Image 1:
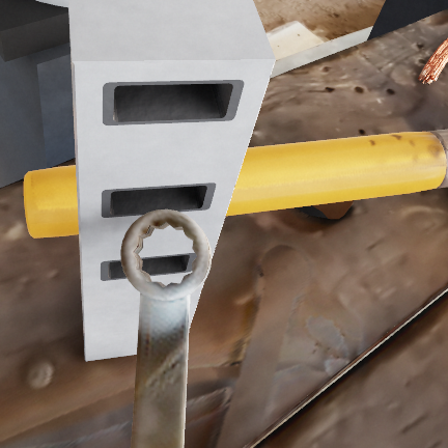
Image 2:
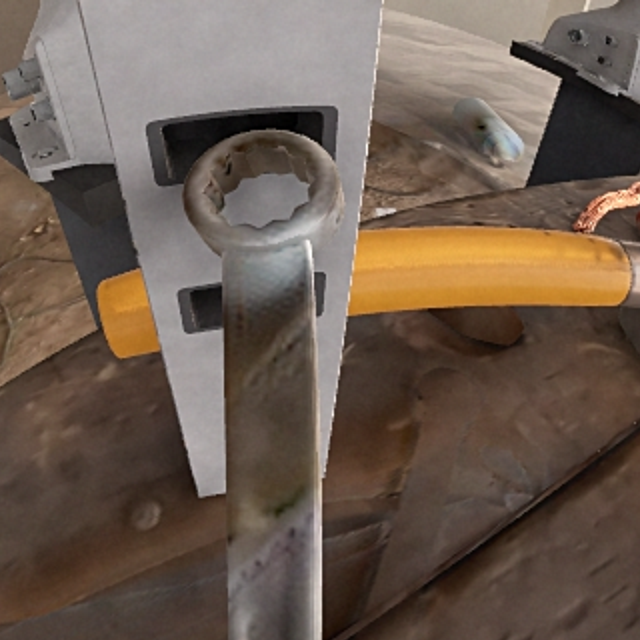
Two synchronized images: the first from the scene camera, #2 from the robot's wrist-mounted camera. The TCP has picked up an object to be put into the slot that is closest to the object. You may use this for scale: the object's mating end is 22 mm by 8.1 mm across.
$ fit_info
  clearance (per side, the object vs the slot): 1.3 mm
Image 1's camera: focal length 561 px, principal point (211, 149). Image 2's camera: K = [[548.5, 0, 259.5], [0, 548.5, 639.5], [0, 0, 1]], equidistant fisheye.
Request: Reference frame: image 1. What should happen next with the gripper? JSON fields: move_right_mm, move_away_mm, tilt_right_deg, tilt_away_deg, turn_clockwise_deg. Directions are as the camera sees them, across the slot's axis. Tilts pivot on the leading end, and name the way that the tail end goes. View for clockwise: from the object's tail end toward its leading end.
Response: {"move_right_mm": -2.1, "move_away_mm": 1.3, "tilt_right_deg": 14, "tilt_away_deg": -25, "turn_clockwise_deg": 15}
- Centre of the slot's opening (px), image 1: (158, 200)
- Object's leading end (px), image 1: (168, 210)
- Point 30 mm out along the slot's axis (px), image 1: (176, 309)
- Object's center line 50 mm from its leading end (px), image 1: (152, 425)
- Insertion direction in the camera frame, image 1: [-0.19, -0.77, 0.61]
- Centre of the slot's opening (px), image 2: (244, 143)
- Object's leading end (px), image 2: (261, 143)
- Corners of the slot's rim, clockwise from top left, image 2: (160, 125), (324, 110), (321, 165), (169, 180)
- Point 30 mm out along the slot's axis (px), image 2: (282, 233)
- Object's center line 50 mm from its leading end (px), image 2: (262, 453)
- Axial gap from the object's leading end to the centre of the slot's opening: 4 mm
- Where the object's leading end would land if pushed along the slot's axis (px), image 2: (256, 133)
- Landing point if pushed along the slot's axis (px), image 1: (166, 196)

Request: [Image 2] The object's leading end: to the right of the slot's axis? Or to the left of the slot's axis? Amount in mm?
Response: Right, 2 mm
